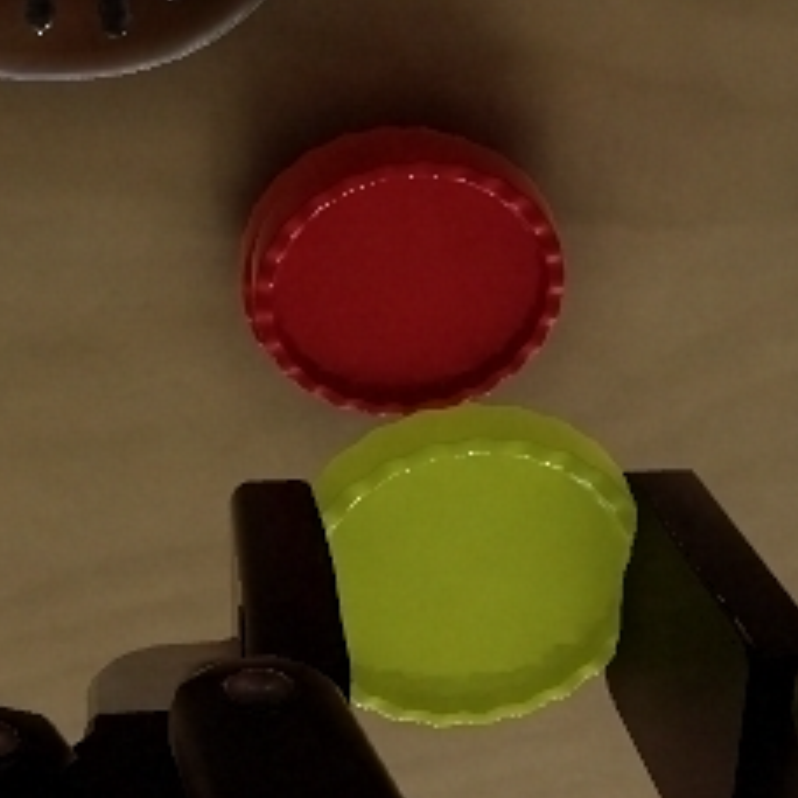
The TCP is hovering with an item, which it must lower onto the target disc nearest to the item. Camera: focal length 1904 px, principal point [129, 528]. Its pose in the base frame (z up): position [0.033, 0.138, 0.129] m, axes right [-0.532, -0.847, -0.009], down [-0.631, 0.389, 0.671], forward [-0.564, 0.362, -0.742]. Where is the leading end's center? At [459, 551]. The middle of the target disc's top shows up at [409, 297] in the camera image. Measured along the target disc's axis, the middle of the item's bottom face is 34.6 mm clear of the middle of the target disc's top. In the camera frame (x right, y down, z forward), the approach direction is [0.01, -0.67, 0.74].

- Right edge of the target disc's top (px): [567, 267]
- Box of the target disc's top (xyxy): [253, 162, 566, 418]
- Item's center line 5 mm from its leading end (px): [467, 584]
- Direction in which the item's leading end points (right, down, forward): [-0.01, -0.58, 0.82]
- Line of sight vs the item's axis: 37 degrees
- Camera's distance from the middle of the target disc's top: 19.9 cm
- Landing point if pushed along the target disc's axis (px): [419, 324]
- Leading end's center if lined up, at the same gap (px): [447, 523]

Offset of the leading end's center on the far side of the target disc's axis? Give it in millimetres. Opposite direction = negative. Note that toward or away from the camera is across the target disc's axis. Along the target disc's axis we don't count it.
3.6

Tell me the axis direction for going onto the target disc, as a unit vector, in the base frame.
[0.00, 0.00, -1.00]

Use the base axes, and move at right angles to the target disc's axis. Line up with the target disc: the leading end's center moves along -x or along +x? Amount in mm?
+x, 3.6 mm

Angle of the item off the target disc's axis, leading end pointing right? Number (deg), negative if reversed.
-2

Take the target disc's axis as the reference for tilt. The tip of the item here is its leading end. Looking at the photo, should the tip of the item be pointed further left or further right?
It should be pointed further right.

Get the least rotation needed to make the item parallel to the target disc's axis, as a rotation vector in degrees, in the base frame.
[-4, -5, 0]

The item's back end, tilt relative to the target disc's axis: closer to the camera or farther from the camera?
Closer

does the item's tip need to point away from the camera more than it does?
no
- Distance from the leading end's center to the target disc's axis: 3.7 mm
